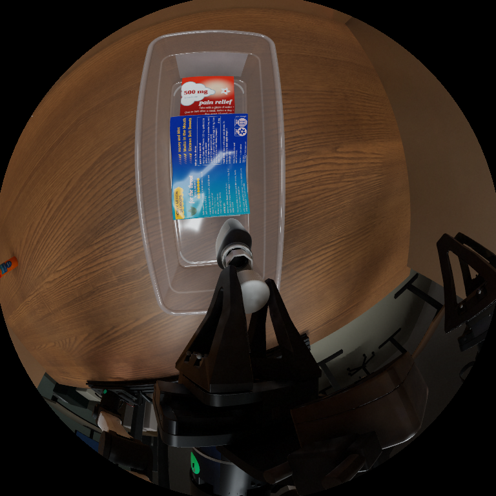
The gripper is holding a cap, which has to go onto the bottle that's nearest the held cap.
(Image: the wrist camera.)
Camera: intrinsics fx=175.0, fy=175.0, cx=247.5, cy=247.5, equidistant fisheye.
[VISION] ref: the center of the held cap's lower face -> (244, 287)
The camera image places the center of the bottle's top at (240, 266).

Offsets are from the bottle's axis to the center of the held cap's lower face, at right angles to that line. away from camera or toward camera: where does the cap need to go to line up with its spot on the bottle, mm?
toward camera, 5.8 mm

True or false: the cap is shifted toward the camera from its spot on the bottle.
False

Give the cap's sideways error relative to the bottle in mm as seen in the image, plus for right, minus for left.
-2.4 mm

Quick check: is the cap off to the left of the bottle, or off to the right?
It's off to the left.

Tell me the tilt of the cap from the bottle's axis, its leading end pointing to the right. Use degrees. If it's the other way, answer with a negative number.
-6

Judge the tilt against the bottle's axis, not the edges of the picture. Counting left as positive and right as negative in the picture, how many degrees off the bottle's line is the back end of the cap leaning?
-6°

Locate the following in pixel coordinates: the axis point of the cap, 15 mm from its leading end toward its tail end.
(251, 297)

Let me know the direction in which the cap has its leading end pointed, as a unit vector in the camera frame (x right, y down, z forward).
[-0.32, -0.32, 0.89]

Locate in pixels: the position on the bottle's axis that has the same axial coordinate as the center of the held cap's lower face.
(245, 279)

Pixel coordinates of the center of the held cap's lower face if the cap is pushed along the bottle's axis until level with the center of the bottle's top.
(239, 273)
